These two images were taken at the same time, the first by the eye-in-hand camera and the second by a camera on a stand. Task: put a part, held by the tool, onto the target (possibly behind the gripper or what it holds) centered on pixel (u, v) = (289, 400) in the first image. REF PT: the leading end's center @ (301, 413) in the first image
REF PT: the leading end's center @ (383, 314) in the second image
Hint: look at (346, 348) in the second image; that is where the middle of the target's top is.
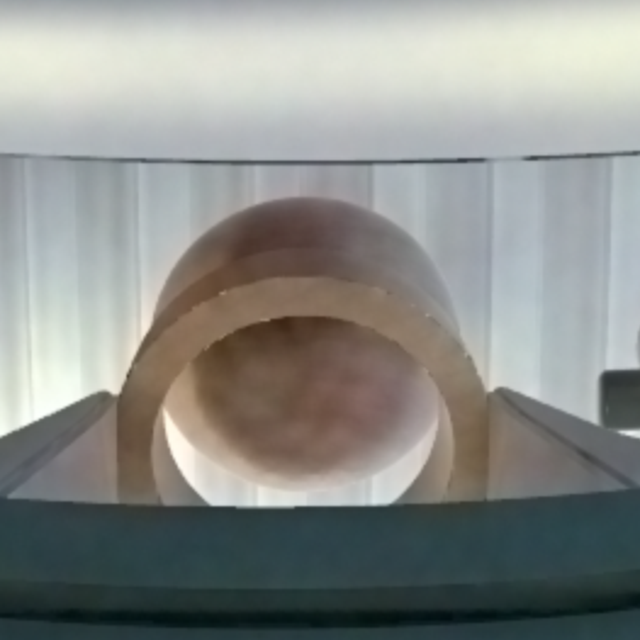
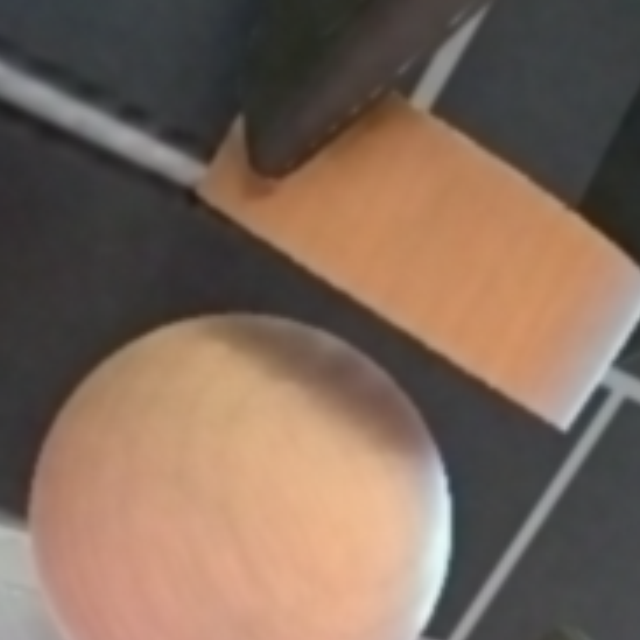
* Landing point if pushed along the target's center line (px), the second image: (360, 354)
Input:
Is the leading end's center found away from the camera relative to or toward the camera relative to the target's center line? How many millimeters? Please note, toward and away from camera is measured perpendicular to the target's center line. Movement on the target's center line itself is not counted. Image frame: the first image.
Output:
Toward, 0.6 mm
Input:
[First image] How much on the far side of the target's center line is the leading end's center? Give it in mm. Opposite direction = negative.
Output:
-0.6
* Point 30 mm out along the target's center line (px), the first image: (259, 509)
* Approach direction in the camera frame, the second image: [-0.52, 0.81, 0.28]
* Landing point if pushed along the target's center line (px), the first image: (305, 399)
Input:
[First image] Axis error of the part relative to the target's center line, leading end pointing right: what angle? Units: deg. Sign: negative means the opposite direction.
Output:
-4
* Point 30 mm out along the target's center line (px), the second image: (516, 61)
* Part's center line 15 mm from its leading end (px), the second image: (469, 176)
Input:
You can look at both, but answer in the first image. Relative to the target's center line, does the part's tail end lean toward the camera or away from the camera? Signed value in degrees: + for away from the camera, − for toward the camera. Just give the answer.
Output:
-7
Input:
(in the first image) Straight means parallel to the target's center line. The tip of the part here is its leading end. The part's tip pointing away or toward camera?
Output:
away
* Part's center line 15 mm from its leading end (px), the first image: (302, 454)
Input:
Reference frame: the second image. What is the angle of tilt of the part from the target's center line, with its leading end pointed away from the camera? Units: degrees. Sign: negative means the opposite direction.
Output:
-8
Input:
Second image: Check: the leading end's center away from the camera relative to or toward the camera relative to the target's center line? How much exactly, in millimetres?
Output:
Away, 1.3 mm
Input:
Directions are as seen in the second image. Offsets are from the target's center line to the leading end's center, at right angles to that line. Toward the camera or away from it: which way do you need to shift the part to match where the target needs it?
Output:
Toward
